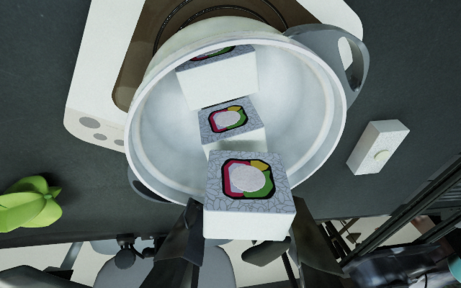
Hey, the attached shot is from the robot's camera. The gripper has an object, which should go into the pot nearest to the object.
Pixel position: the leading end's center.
(243, 165)
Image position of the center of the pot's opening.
(241, 149)
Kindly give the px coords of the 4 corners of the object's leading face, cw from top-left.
(209, 148), (281, 152), (273, 180), (208, 177)
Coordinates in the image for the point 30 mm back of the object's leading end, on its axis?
(246, 213)
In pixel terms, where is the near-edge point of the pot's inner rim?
(211, 49)
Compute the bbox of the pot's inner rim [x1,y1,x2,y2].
[129, 44, 342, 207]
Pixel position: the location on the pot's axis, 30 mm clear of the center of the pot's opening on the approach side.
(255, 197)
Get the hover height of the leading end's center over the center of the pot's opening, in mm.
4.6 mm
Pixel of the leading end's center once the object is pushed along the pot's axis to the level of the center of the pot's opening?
(241, 159)
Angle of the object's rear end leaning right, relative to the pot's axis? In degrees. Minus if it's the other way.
-8
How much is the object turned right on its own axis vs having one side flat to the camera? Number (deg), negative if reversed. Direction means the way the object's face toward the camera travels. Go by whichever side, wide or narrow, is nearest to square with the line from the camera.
10
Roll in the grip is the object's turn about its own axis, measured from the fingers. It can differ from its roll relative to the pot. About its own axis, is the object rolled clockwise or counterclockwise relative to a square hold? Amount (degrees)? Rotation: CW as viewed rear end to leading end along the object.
clockwise, 16°
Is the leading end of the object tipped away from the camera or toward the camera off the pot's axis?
away
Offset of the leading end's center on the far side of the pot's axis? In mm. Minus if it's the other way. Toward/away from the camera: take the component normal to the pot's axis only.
7.5
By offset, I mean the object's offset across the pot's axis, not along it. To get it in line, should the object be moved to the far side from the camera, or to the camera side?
To the camera side, 7.5 mm.
